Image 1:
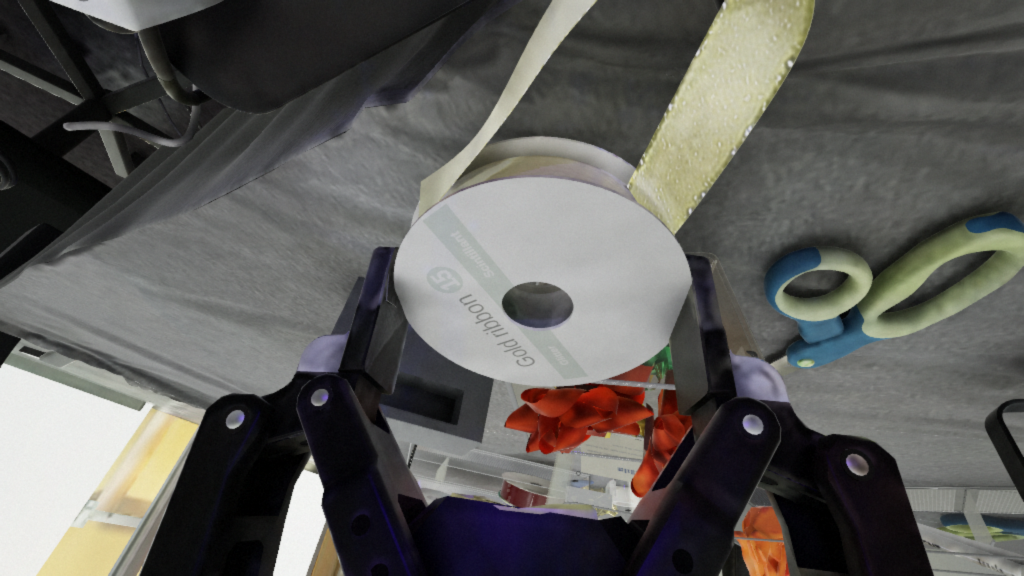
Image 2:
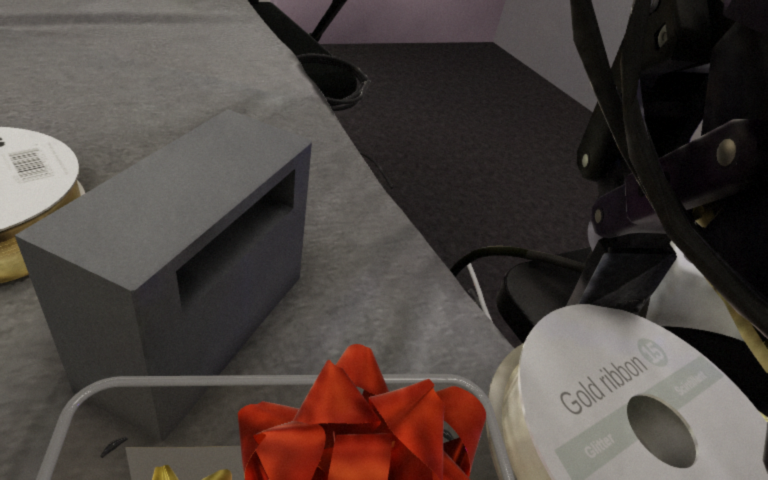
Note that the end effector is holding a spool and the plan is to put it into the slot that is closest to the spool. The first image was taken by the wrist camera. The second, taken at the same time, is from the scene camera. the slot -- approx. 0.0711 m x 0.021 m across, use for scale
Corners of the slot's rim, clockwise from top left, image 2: (175, 271), (296, 167), (293, 208), (181, 317)
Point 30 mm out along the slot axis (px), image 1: (412, 372)
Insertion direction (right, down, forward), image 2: [-0.91, -0.37, 0.20]
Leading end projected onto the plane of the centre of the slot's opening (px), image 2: (200, 247)
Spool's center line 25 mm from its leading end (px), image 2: (584, 419)
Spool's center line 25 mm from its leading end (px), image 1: (521, 315)

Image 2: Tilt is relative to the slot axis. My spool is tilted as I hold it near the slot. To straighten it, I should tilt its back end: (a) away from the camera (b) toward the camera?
b

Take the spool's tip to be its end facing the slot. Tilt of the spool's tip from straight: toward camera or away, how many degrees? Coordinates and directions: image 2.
Toward, 11.8°
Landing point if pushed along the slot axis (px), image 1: (437, 422)
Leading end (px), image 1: (500, 357)

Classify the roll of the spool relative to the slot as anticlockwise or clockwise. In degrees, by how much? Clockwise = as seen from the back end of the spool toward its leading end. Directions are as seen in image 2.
0.1° clockwise
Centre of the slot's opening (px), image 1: (402, 390)
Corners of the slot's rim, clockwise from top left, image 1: (347, 355), (465, 390), (457, 425), (331, 390)
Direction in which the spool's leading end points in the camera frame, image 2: [-0.90, -0.43, 0.00]

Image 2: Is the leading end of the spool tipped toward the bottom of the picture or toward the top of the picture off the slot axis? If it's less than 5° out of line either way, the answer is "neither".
neither

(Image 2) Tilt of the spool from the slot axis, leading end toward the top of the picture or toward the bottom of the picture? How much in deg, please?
1.9° up
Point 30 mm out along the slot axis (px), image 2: (317, 265)
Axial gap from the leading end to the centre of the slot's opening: 100 mm
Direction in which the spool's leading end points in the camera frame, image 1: [-0.29, 0.67, 0.69]
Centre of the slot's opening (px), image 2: (244, 234)
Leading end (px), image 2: (503, 380)

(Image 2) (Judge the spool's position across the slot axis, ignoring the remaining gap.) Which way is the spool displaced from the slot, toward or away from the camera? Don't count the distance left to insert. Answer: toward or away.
toward

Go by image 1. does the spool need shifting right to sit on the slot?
no

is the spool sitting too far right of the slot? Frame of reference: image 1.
yes

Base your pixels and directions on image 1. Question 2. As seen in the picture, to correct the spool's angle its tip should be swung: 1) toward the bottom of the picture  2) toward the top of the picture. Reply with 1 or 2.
2

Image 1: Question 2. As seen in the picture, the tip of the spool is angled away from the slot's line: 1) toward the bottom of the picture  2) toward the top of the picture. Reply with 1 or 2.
1
